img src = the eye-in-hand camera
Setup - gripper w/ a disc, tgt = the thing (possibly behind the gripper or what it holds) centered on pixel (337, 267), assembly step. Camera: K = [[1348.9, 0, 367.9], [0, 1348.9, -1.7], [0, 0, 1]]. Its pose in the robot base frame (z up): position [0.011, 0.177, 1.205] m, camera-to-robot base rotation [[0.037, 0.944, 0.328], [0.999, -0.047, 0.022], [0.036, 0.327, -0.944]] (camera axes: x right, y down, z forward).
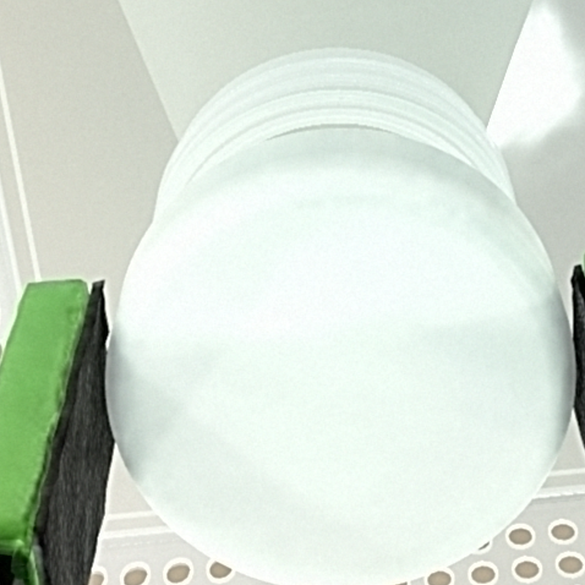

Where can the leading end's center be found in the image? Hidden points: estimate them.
(340,332)
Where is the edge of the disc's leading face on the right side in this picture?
(560,324)
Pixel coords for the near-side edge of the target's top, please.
(332,91)
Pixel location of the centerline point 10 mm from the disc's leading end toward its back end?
(342,377)
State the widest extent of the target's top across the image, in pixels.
377 px
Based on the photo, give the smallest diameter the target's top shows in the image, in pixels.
331 px
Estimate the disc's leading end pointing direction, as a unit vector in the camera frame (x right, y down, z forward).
[-0.04, -0.26, 0.96]
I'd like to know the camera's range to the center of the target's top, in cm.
16.6 cm
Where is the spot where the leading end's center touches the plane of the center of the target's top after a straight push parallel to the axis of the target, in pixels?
(340,315)
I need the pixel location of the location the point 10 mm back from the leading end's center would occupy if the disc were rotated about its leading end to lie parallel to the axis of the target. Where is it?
(342,382)
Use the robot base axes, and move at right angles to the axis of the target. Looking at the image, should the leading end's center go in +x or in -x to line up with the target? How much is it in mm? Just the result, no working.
-x, 6.7 mm
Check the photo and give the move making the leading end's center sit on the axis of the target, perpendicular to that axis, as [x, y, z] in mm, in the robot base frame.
[-6.7, 0.0, 0.0]
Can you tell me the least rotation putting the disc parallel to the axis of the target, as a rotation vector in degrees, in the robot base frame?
[0, 4, 0]
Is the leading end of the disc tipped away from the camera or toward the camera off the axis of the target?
Away
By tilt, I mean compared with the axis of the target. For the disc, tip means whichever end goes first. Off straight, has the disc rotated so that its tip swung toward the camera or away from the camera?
Away from the camera
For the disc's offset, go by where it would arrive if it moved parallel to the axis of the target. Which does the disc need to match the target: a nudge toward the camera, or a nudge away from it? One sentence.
It needs a nudge toward the camera.
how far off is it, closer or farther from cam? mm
farther, 6.7 mm
